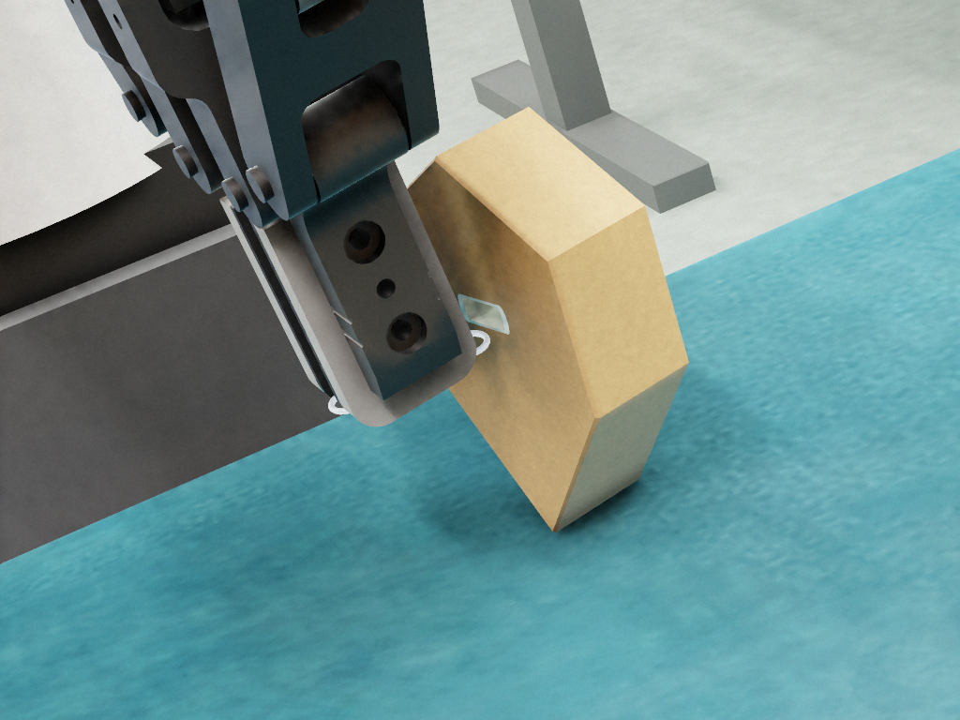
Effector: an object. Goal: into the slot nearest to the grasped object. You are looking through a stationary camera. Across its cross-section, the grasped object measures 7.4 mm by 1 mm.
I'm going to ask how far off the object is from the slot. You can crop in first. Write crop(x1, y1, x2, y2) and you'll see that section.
crop(420, 270, 540, 390)
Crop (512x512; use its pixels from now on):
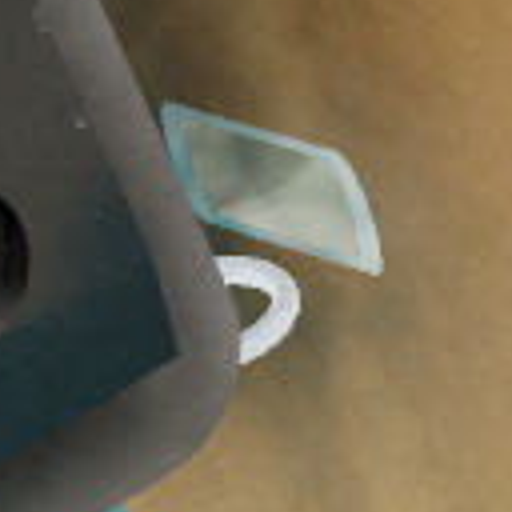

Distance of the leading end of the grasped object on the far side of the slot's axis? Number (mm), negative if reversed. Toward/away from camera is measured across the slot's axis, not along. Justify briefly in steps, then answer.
Leading end at (287, 276), slot at (270, 187)
Gap along the axis ≈ 0.8 mm
Pushed straight in, it lands at (303, 266)
Its miss has a component of 10.9 px to the far side
Scale that way ≈ 12.23 px/mm
Offset = 10.9 / 12.23 = 0.9 mm
=> 0.9

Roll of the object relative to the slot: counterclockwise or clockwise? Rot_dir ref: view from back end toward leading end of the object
clockwise

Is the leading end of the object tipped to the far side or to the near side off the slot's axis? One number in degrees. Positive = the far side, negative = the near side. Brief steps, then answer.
If it were straight, the object would be seen about 63° from end-on
It's seen about 73° from end-on
Its back end leans 73 - 63 = 10° to the far side, so its leading end points to the near side
=> -10

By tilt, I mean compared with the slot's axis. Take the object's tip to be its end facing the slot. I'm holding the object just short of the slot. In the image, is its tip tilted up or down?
Down

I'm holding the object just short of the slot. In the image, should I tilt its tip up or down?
Up

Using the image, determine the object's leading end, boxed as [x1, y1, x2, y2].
[251, 242, 324, 310]

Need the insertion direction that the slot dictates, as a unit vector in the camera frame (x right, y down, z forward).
[0.77, -0.46, 0.44]

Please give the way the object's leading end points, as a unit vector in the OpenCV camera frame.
[0.86, -0.43, 0.28]

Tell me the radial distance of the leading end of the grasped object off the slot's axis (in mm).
3.3 mm
